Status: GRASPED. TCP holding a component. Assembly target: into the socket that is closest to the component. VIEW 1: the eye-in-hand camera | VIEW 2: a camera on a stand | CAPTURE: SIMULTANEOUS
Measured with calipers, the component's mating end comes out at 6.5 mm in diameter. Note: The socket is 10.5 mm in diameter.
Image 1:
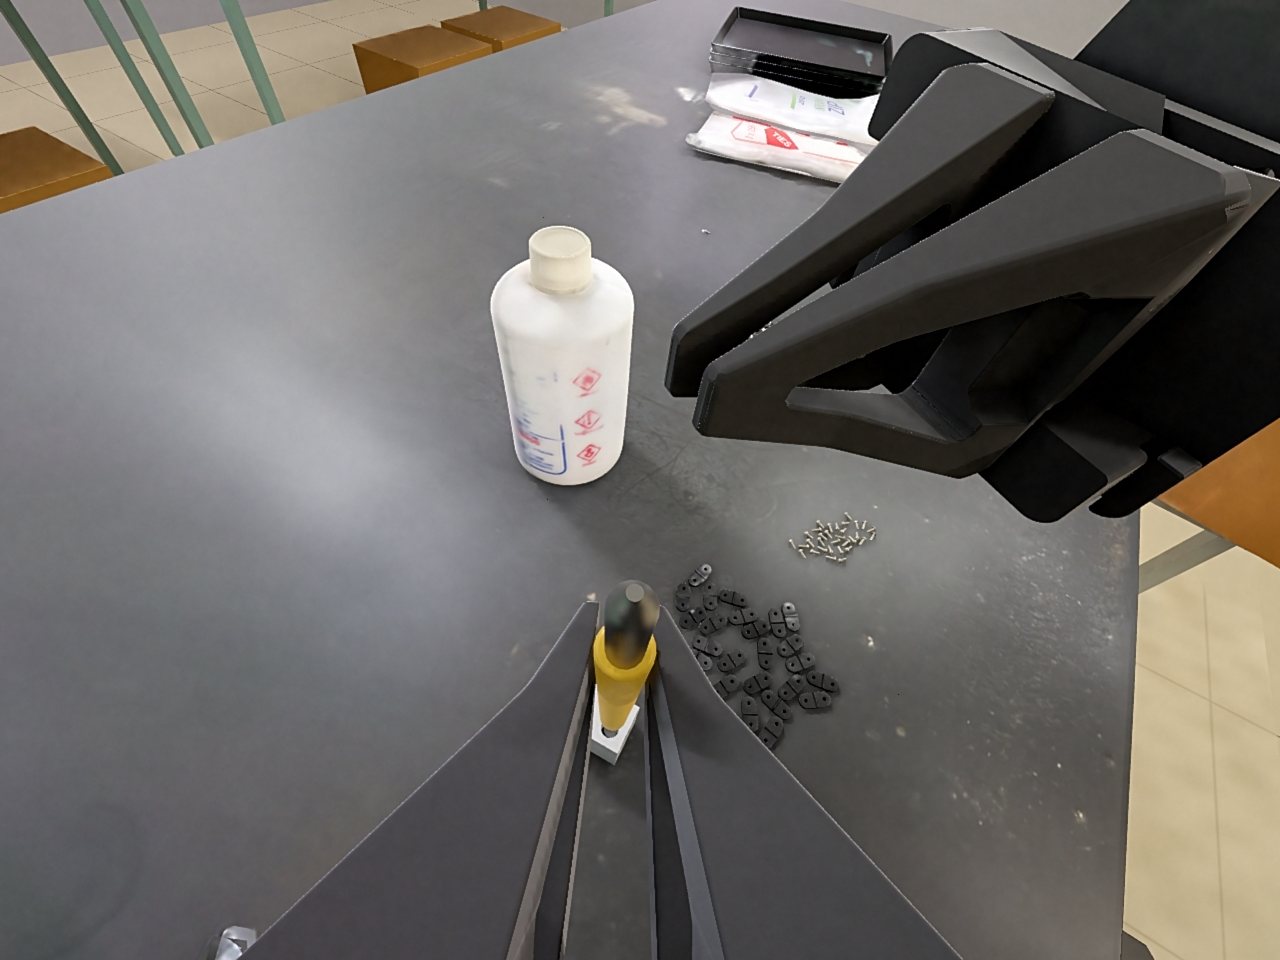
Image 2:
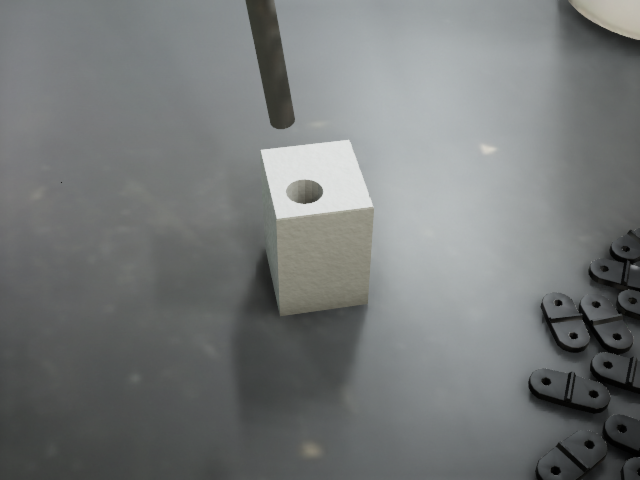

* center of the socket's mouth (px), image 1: (610, 728)
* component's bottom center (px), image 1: (610, 730)
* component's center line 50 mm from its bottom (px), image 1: (611, 724)
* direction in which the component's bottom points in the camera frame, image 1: [-0.06, 0.48, 0.88]
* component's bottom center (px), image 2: (282, 122)
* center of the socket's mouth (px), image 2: (304, 191)
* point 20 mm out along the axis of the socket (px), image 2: (304, 135)
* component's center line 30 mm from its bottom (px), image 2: (264, 24)
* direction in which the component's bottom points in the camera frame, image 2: [0.11, 0.67, 0.73]
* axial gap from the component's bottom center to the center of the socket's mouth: 26.8 mm
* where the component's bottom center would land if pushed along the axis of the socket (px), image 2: (285, 200)
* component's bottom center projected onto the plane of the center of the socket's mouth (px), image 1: (608, 740)

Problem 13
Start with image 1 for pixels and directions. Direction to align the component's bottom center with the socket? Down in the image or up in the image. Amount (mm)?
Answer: up, 6.6 mm

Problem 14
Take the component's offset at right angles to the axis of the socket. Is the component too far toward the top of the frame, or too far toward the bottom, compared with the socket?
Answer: Too far toward the bottom

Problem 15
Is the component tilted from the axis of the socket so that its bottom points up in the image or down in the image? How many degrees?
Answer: up, 8°

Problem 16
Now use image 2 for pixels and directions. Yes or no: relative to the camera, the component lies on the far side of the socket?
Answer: No

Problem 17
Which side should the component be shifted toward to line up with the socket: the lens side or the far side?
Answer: the far side

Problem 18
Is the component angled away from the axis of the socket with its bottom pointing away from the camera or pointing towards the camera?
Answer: away

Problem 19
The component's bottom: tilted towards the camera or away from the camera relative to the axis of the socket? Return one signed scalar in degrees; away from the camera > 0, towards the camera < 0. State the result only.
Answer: 3
